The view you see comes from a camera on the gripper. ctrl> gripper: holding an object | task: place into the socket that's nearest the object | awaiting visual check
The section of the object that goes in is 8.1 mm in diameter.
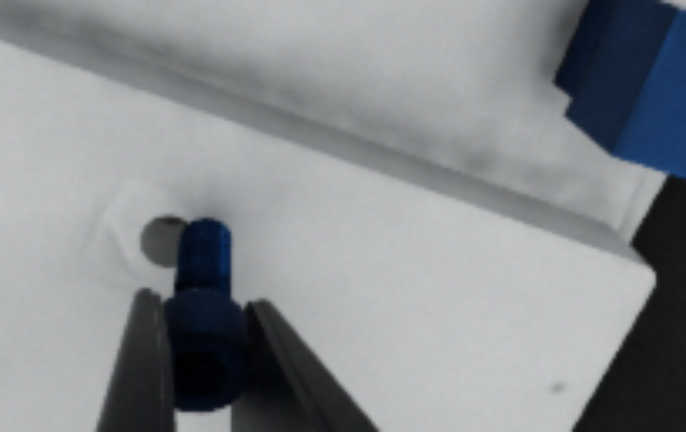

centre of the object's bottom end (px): (205, 238)
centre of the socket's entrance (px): (168, 242)
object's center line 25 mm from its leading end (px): (198, 354)
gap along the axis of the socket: 2 mm
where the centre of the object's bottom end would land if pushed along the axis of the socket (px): (206, 233)
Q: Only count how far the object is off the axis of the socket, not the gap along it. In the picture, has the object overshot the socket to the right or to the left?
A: It has overshot to the right.
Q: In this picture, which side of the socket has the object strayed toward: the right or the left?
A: It has strayed toward the right.
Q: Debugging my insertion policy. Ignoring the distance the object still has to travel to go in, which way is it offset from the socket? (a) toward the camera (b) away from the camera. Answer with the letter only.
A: a
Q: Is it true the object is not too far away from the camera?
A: Yes
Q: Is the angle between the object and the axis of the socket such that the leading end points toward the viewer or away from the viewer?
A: toward
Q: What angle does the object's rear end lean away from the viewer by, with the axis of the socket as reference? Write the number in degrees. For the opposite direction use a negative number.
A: 4
